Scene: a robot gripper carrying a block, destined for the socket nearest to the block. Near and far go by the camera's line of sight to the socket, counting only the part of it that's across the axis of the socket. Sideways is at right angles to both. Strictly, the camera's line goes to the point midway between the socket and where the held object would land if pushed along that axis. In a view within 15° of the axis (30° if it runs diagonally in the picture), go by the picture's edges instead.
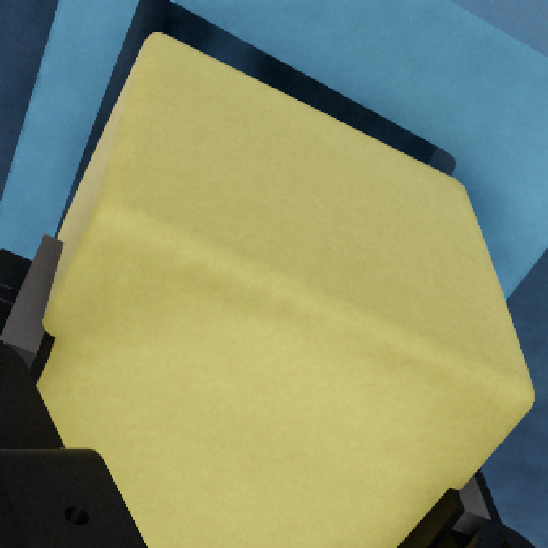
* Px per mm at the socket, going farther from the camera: 3.8

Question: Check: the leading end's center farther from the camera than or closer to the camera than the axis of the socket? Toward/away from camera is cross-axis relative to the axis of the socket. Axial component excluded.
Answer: Farther
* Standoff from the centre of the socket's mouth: 9.9 mm
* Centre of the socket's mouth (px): (239, 208)

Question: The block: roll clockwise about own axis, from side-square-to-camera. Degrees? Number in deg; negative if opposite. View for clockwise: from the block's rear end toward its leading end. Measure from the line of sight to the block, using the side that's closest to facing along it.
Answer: 21
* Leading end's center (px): (242, 242)

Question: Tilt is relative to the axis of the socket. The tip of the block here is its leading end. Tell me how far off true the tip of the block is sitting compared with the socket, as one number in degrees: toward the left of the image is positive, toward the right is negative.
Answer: 11°

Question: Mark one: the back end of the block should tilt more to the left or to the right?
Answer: left
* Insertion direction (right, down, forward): [0.16, -0.58, 0.80]
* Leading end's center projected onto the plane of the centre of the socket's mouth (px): (253, 220)

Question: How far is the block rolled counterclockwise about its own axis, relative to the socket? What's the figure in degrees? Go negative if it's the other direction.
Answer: -2
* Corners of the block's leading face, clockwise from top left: (150, 23), (466, 181), (310, 406), (32, 300)
